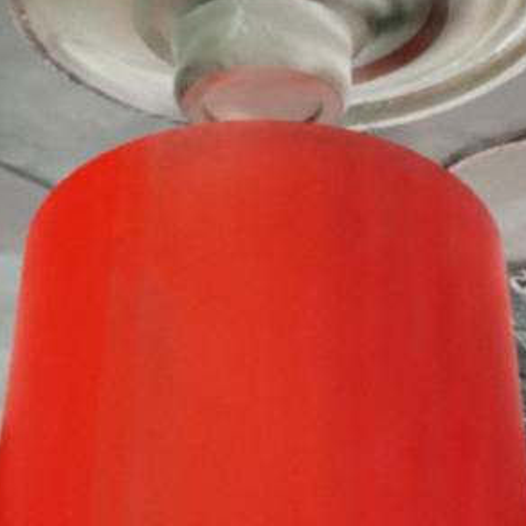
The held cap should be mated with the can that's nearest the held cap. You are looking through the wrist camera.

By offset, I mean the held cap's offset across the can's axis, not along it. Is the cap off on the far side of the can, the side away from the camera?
Yes
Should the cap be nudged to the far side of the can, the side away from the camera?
No
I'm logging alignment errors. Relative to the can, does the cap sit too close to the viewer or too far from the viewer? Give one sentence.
It sits too far from the viewer.
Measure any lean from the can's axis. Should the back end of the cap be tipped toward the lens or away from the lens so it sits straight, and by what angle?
Away from the lens, 13°
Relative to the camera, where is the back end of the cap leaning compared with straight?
Toward the camera
